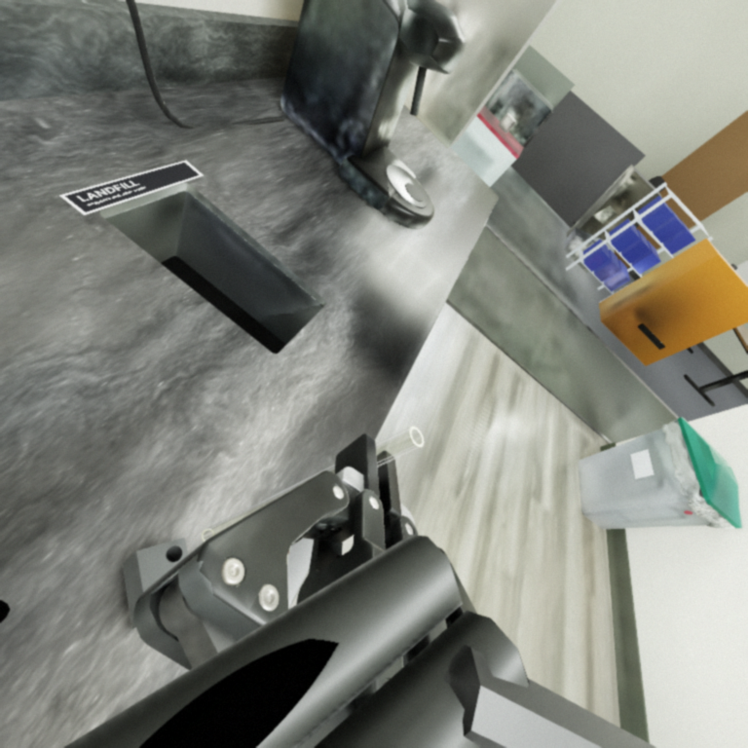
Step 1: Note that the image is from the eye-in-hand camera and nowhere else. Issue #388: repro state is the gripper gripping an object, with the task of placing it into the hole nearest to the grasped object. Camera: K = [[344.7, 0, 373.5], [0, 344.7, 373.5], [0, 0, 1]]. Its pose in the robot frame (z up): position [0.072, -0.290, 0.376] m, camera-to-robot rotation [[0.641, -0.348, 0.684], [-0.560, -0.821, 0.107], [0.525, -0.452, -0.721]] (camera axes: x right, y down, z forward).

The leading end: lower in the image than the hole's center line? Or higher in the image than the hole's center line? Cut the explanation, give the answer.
Higher
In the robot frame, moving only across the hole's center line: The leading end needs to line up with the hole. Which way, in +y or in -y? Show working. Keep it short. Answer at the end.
Move right ≈ -9.2 mm, along [0.55, -0.82, -0.14]
Move down in the image ≈ 3.9 mm, along [-0.76, -0.56, 0.33]
y: -9.2 × -0.82 + 3.9 × -0.56 = 5.4 mm
=> +y
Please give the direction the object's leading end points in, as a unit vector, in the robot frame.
[-0.26, 0.07, -0.96]
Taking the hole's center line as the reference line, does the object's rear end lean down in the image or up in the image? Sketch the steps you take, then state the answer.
Leading end at (207, 535)
50 mm back along its center line: (240, 519)
If it were straight, that would be at (241, 507)
The difference has a component of 11.1 px down in the image
At about 1.37 px/mm, that's 11.1 / 1.37 = 8.1 mm
Its rear end leans asin(8.1 / 50) = 9° that way, so its leading end points up in the image
=> Down
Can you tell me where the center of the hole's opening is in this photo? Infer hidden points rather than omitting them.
(174, 553)
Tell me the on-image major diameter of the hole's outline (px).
17
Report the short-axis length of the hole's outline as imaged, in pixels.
15
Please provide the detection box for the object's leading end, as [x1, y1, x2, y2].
[200, 528, 214, 542]
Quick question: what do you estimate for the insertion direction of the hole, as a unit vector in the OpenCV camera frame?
[-0.67, 0.60, 0.43]
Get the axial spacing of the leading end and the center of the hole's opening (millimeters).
35.2
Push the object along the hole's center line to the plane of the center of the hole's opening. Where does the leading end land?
(187, 553)
